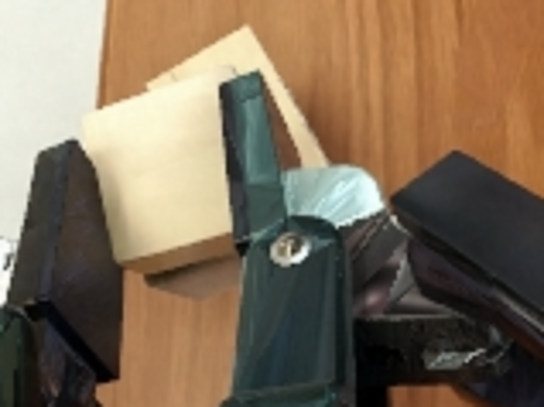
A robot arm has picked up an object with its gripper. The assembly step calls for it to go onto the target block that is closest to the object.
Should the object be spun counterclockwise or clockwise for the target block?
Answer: Counterclockwise
